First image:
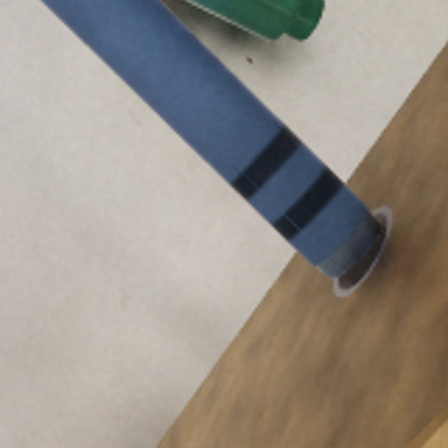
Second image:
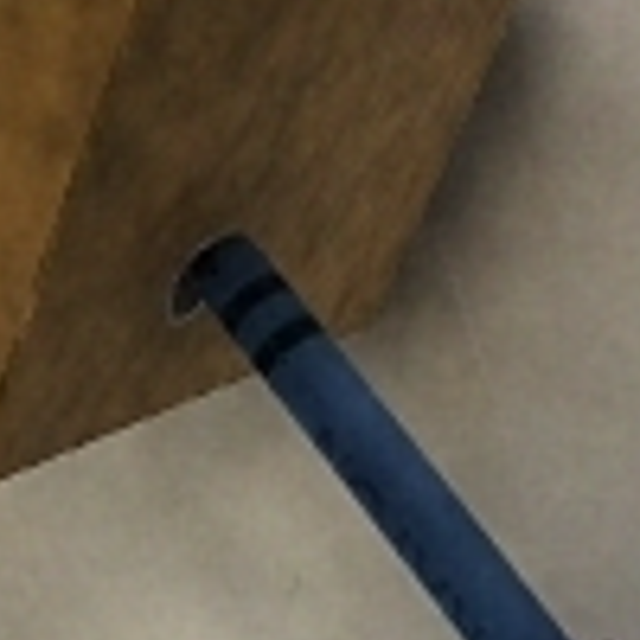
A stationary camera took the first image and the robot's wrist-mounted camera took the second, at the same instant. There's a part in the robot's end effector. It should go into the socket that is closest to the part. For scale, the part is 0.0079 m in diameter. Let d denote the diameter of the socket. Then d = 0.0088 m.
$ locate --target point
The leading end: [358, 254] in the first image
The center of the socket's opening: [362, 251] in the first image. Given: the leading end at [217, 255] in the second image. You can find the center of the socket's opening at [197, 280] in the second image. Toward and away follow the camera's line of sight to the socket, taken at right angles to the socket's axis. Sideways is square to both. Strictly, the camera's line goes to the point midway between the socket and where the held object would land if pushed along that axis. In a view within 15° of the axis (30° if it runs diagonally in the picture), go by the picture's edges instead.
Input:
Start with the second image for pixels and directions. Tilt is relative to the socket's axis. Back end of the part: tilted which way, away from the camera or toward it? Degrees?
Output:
Toward the camera, 4°
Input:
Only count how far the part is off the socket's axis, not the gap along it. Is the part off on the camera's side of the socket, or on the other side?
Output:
the camera's side
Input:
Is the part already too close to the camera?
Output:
Yes
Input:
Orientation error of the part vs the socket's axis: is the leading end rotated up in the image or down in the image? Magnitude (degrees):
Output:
Up, 20°
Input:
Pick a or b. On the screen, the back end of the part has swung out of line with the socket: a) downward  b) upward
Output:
a
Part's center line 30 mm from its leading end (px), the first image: [143, 43]
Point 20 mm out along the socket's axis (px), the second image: [357, 375]
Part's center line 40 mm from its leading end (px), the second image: [455, 561]
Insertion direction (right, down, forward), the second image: [-0.82, -0.52, 0.23]
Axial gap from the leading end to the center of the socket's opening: 0.0017 m
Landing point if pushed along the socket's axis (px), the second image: [203, 247]
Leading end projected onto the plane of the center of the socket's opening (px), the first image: [372, 262]
